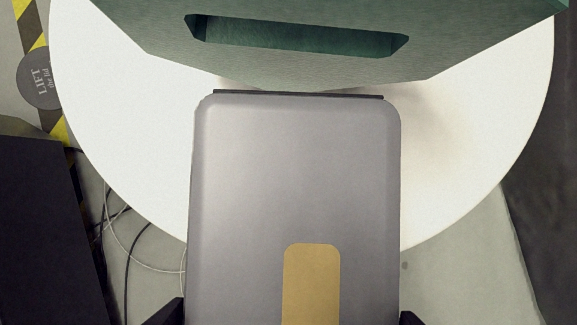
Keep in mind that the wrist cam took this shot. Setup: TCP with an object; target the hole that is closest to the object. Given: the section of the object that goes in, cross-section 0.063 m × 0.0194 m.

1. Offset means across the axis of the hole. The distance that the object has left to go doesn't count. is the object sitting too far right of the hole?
yes
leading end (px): (296, 96)
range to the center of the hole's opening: 12.0 cm
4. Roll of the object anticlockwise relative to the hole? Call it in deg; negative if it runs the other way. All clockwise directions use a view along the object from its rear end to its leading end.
0.7
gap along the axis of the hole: 18.5 mm
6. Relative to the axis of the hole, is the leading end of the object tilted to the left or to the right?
left
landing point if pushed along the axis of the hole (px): (301, 39)
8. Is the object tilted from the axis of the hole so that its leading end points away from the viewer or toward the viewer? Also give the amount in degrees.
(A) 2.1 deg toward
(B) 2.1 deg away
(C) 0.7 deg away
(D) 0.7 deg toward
B
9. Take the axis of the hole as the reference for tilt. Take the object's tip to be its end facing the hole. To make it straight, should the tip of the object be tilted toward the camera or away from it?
The tip should be tilted 2.1° toward the camera.
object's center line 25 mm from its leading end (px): (294, 174)
